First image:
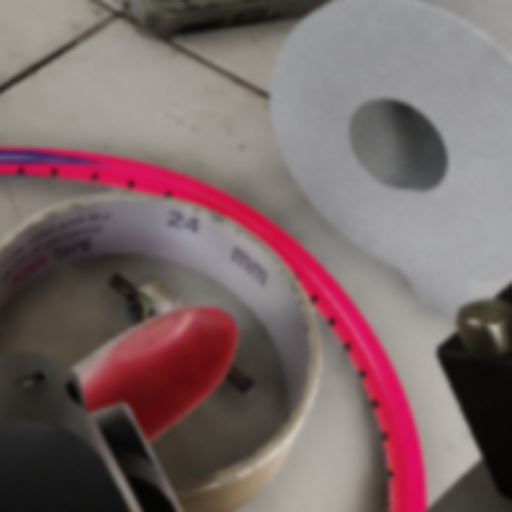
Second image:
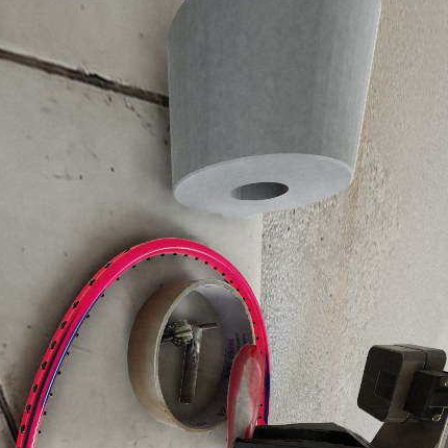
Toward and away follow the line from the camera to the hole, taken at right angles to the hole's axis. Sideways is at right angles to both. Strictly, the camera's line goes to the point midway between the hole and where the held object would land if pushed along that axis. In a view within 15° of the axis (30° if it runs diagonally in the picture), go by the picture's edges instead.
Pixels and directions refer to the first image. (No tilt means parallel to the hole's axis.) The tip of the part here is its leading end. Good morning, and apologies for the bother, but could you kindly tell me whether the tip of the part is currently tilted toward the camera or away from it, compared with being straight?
Toward
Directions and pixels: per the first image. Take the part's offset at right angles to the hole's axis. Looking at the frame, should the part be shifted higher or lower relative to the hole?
Higher
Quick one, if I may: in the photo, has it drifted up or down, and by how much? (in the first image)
Down, 9.2 mm
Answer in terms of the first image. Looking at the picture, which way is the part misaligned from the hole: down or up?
Down
